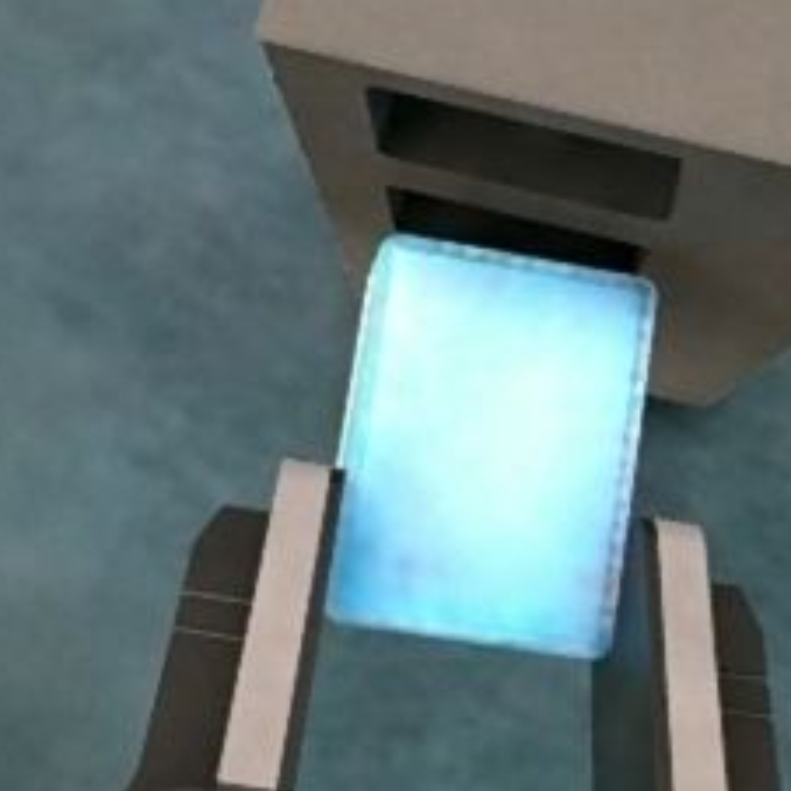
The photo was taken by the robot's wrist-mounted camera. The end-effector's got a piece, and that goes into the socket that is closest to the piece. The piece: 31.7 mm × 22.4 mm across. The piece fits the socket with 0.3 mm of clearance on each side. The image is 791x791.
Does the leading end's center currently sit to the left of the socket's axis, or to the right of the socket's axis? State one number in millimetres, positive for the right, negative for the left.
0.2
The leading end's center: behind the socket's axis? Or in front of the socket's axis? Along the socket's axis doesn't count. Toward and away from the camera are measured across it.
In front
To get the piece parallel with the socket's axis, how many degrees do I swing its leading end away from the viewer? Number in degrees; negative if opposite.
0
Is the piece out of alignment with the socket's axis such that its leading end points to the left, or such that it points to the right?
Left
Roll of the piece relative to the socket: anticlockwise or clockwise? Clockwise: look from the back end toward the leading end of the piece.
Clockwise
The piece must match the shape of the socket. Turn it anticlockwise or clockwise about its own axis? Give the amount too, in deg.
Anticlockwise, 8°
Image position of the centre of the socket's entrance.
(514, 238)
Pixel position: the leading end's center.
(508, 271)
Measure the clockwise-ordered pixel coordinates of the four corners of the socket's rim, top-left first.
(384, 184), (652, 248), (629, 287), (394, 230)
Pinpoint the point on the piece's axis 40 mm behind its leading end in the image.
(457, 613)
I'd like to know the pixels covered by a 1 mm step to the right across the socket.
8.0
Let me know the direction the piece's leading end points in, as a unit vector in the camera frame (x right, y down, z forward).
[0.15, -0.97, 0.19]
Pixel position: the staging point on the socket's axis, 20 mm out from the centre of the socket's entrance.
(476, 393)
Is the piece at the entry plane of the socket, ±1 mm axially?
No
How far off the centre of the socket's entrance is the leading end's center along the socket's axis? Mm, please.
6.1 mm
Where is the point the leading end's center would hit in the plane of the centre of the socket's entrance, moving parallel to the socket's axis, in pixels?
(520, 223)
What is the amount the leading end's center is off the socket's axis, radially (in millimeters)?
8.4 mm
